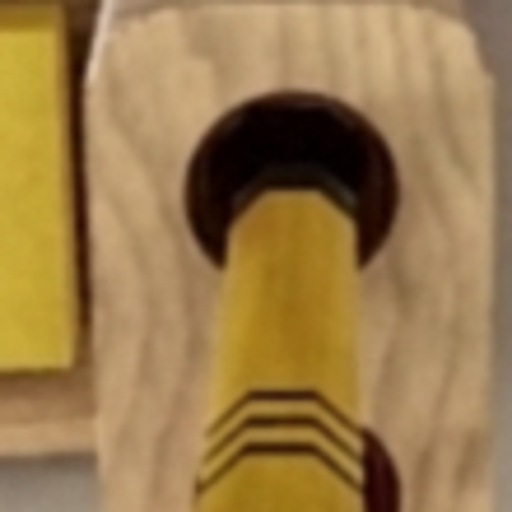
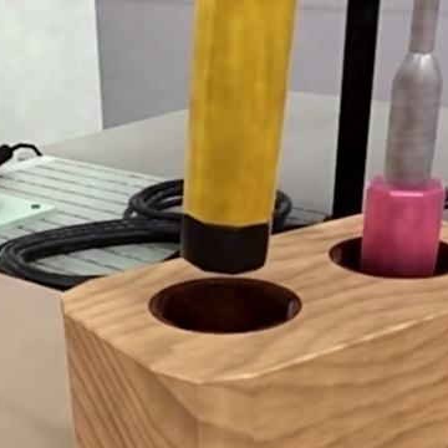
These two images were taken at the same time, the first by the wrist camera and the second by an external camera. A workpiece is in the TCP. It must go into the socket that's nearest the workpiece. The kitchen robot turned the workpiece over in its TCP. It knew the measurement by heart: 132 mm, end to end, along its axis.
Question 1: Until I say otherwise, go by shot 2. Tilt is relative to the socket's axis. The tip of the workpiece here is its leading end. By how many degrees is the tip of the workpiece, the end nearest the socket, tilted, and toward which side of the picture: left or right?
5° to the left

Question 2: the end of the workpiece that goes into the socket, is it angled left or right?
left
